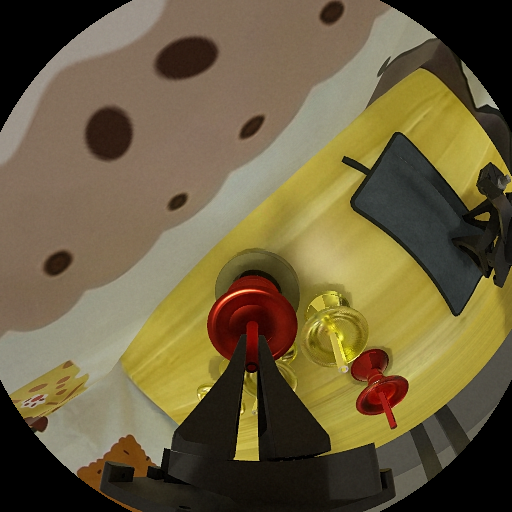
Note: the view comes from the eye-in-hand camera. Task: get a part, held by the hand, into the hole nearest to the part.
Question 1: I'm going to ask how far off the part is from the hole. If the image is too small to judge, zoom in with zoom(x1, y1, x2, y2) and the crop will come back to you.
zoom(130, 250, 300, 420)
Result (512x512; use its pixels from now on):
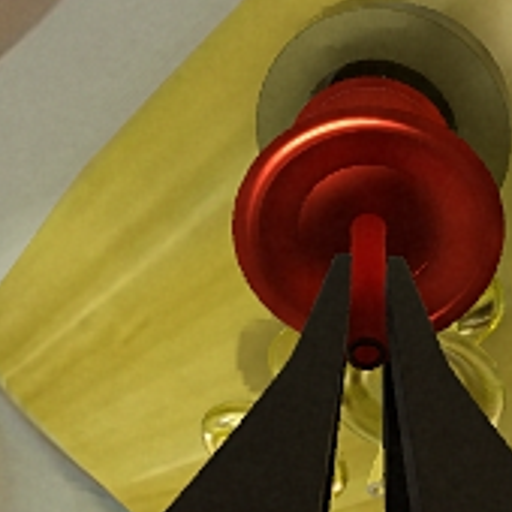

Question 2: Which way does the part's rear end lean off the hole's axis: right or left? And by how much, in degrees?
Right, 14°

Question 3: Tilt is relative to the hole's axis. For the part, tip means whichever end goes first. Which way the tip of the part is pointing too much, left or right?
It points too much to the left.

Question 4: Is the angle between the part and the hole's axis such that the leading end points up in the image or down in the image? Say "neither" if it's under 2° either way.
neither

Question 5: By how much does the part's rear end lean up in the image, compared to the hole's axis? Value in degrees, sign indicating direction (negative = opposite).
1

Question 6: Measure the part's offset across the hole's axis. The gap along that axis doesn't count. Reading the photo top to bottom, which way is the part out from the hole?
Toward the bottom

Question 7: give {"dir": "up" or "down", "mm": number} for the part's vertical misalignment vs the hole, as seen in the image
{"dir": "down", "mm": 3.6}
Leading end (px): [369, 158]
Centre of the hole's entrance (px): [376, 140]
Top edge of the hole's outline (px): [376, 59]
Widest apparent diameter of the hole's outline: 163 px
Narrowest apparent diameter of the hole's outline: 151 px
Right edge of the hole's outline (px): [458, 145]
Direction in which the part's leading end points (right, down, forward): [-0.01, -0.06, 1.00]

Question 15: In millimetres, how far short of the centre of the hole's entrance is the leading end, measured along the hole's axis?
Unclear at this size: roughly 0 to 17 mm. A closer look would settle it.
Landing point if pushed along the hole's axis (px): [377, 148]
